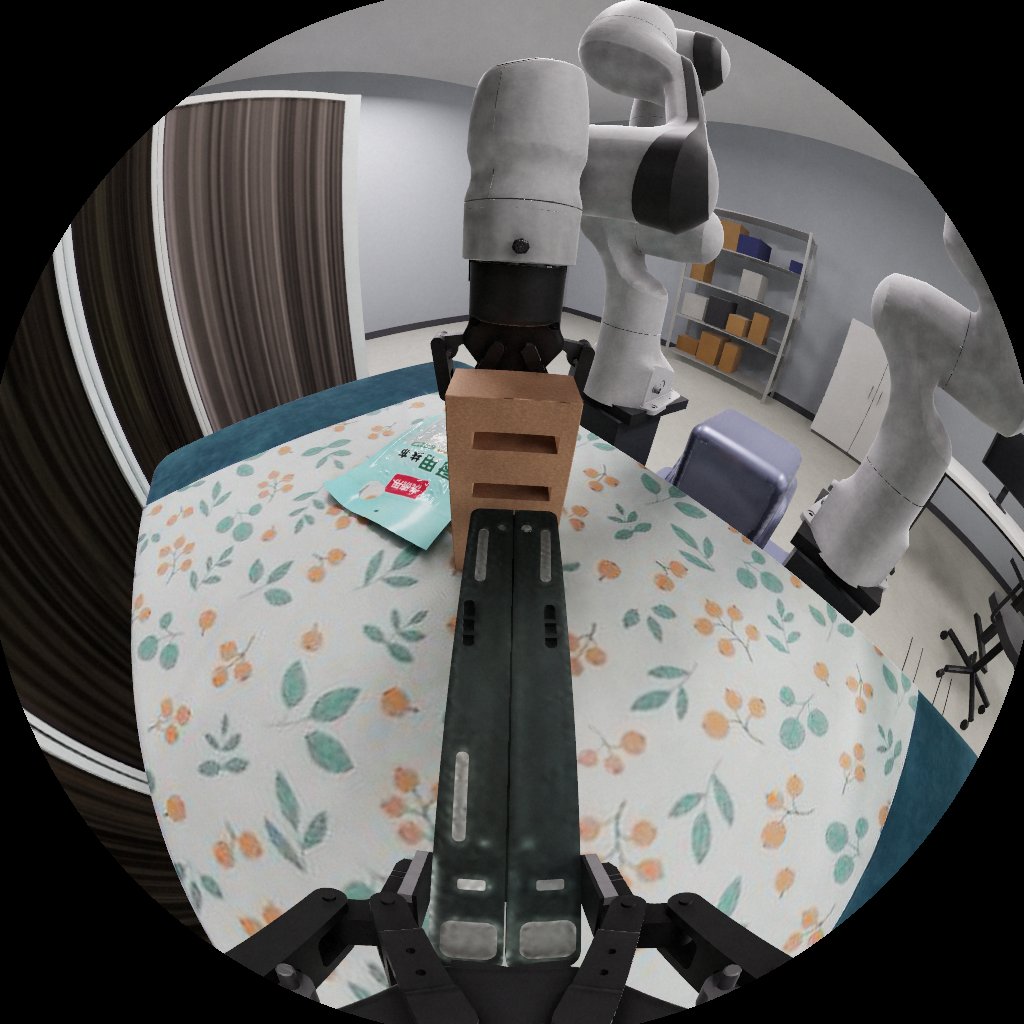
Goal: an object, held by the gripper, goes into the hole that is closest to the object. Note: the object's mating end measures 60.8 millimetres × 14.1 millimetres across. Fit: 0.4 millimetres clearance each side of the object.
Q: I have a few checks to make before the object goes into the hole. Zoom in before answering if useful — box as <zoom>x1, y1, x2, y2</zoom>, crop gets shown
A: <zoom>150, 440, 700, 990</zoom>
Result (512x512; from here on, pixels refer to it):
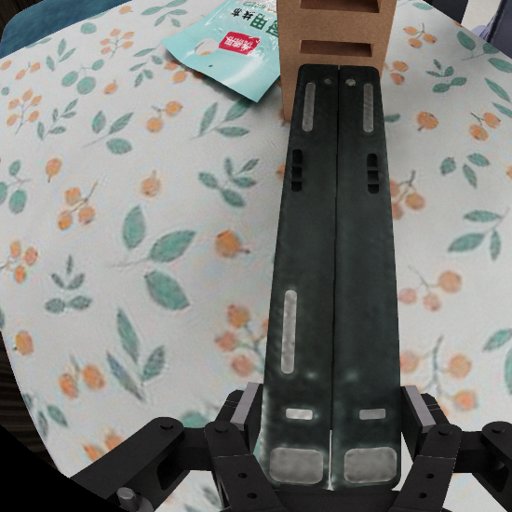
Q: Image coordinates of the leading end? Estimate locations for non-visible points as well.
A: x=338, y=71
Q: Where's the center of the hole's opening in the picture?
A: x=336, y=48
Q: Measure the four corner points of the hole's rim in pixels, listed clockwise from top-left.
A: x=299, y=39, x=374, y=43, x=371, y=57, x=299, y=53
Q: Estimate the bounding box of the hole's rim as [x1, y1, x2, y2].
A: [299, 39, 374, 57]
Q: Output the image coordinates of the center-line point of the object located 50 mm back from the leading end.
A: x=337, y=121
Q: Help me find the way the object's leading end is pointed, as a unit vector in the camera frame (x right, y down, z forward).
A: [0.02, -0.67, 0.74]
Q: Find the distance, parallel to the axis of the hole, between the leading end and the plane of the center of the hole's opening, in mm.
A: 25.7 mm
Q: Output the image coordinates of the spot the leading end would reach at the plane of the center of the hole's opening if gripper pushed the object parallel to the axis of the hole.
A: x=338, y=50
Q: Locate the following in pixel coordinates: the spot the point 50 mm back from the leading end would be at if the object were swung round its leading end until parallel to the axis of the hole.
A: x=338, y=122
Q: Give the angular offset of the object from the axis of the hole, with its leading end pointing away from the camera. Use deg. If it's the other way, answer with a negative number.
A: 0.5
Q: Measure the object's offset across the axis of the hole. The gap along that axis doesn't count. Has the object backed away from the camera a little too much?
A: Yes
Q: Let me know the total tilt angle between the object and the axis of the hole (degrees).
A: 0.7 deg
